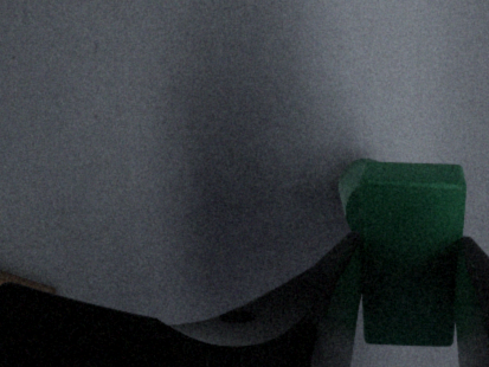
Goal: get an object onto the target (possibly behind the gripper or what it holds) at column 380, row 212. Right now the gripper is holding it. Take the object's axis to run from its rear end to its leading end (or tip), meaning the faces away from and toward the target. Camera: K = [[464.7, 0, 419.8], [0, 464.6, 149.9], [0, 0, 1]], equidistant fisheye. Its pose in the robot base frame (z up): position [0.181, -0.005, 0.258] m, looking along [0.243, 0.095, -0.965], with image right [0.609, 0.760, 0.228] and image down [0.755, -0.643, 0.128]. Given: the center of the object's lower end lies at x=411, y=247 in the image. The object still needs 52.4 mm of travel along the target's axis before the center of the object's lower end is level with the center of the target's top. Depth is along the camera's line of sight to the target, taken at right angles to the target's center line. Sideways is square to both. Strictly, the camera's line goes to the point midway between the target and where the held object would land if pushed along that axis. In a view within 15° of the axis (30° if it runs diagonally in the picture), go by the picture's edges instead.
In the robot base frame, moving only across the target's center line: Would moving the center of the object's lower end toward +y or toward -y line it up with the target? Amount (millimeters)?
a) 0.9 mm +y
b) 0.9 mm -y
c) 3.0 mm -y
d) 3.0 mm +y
c
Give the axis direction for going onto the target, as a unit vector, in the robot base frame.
[0.00, 0.00, -1.00]
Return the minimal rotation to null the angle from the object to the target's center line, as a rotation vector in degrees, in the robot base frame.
[-18, -1, 0]
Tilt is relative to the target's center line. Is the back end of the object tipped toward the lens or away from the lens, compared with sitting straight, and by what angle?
Away from the lens, 4°
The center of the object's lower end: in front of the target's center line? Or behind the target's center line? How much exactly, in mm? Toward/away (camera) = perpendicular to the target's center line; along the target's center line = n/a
in front, 0.2 mm
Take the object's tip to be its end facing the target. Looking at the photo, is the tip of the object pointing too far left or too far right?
It's pointing too far right.
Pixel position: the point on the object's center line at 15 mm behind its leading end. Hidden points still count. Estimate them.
x=410, y=272
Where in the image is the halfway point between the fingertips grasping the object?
x=411, y=230
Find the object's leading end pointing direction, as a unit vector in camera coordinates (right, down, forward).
[0.01, -0.33, 0.94]
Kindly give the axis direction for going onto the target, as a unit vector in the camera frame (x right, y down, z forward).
[-0.23, -0.13, 0.97]
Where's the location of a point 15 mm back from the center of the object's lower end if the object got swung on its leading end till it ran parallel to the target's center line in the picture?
x=421, y=263
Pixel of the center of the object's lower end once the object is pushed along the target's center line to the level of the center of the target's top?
x=386, y=208
